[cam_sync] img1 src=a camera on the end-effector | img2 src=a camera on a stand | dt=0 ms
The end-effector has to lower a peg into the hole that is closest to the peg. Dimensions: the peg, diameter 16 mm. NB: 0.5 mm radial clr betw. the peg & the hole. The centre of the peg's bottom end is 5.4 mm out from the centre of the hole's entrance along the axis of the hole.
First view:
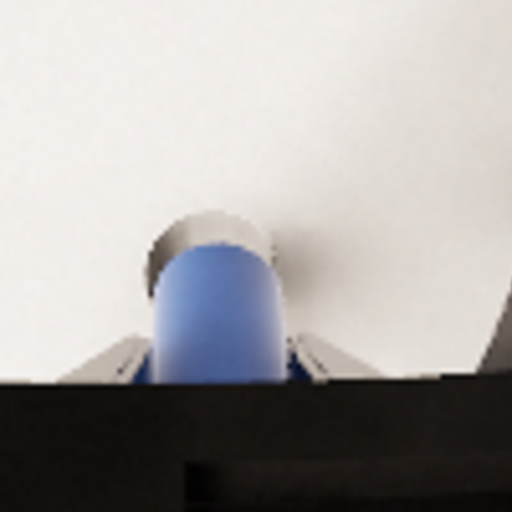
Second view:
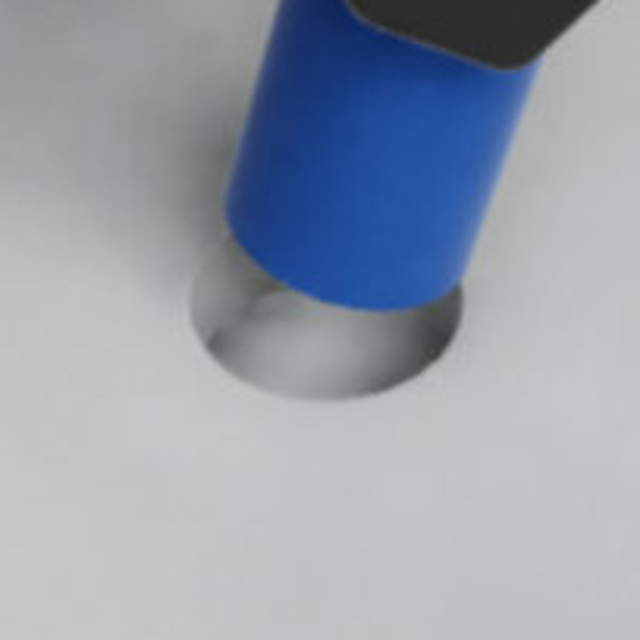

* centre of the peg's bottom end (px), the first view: (218, 296)
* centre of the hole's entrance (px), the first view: (211, 275)
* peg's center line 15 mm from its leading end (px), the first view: (219, 354)
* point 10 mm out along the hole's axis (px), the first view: (213, 291)
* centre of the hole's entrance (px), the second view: (324, 298)
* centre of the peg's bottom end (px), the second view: (346, 226)
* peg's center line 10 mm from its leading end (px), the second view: (384, 107)
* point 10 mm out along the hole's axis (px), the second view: (320, 185)
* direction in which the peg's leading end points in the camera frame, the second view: [-0.13, 0.77, 0.62]
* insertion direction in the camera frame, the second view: [0.13, 0.76, 0.63]
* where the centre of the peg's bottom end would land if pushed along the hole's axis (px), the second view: (348, 286)
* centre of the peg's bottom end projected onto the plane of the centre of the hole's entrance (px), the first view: (217, 288)
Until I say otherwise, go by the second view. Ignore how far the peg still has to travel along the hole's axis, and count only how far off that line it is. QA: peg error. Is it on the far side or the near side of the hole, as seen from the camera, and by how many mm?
Far side, 1.0 mm
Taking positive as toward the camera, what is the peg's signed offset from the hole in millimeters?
-1.0 mm
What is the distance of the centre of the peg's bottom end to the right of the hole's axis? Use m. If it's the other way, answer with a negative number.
0.0015
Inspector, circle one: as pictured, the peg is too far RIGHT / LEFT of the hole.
Right
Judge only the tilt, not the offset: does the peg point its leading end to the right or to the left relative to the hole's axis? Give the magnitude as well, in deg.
left, 15°
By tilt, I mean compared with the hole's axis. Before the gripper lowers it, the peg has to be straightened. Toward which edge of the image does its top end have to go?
Left
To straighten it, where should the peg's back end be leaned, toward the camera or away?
It should be leaned toward the camera.
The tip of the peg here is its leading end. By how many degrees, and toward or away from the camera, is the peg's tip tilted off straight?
2 degrees, toward the camera.
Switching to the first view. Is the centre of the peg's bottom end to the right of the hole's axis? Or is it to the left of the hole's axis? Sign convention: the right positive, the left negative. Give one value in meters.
0.0007
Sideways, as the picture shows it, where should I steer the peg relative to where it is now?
Further left
